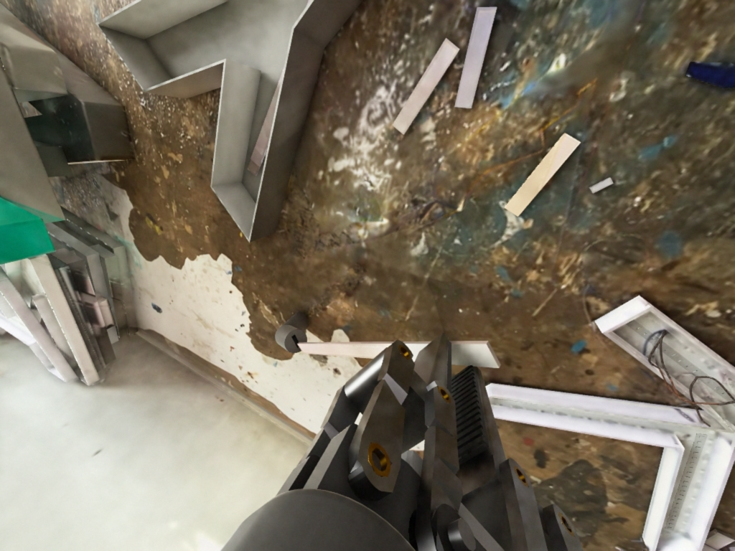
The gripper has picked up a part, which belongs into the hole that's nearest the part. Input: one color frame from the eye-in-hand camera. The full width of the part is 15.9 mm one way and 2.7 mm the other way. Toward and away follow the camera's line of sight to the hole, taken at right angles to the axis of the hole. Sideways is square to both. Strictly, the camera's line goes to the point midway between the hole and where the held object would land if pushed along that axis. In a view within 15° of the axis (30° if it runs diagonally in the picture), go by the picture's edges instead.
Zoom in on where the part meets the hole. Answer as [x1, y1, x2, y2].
[250, 310, 350, 410]
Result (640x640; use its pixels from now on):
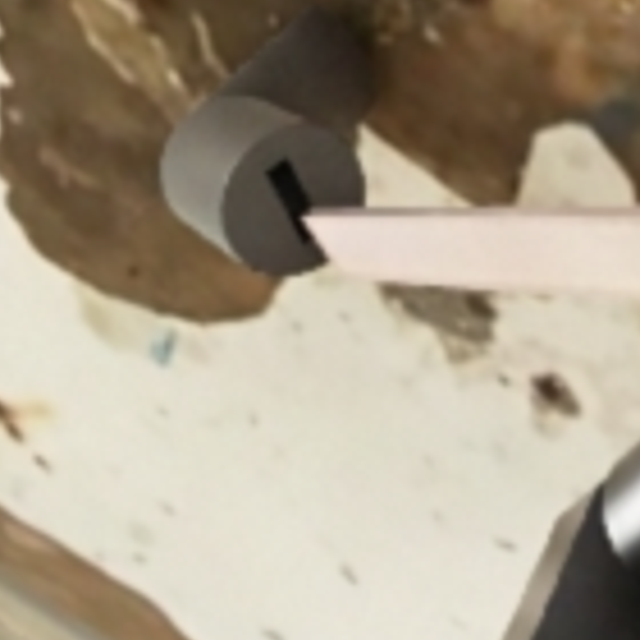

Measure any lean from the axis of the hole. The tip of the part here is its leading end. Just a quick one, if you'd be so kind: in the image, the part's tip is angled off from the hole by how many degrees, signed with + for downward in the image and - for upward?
+10°

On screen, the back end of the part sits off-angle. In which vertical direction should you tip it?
Down

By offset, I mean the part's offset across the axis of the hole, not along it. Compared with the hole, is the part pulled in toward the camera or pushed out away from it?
Pushed out

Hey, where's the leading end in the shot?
(327, 243)

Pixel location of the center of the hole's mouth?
(295, 201)

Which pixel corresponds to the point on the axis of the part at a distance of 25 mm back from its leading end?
(376, 244)

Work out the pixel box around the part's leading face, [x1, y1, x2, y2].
[301, 208, 352, 278]

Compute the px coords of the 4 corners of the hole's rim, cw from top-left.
(265, 171), (287, 157), (325, 229), (303, 244)

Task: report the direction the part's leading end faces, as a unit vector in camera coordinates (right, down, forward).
[-0.58, 0.20, 0.79]

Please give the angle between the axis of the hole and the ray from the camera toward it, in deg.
22 degrees

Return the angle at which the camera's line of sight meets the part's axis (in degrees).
22 degrees

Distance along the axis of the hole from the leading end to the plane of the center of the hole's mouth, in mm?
Unclear from this far: roughly 1 to 41 mm. A closer look would help.

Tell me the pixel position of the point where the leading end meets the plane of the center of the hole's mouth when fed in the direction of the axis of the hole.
(301, 227)

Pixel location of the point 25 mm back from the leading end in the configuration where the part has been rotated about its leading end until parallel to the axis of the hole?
(370, 269)
